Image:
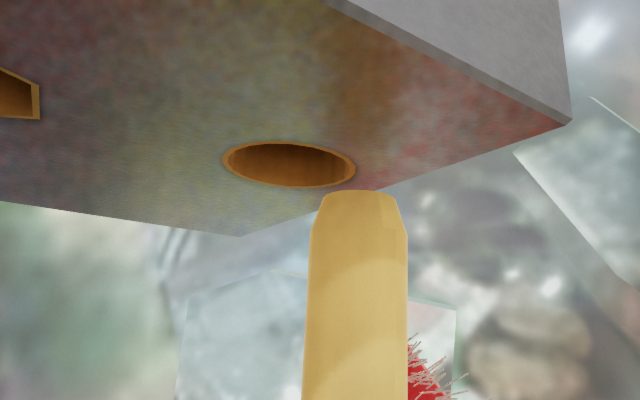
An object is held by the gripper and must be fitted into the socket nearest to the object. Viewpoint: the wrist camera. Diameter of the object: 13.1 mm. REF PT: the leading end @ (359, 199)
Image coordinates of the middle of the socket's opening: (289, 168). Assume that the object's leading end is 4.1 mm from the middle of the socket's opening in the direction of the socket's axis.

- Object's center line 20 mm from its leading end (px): (355, 351)
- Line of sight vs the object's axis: 75°
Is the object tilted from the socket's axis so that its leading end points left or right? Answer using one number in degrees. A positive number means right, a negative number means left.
0
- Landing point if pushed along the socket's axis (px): (359, 172)
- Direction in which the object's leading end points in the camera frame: [0.05, -0.96, 0.26]
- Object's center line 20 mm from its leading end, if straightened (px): (355, 351)
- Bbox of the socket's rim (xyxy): [228, 143, 349, 186]
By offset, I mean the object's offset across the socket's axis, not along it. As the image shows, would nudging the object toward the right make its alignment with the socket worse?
Yes
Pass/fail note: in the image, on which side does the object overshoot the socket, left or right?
Right
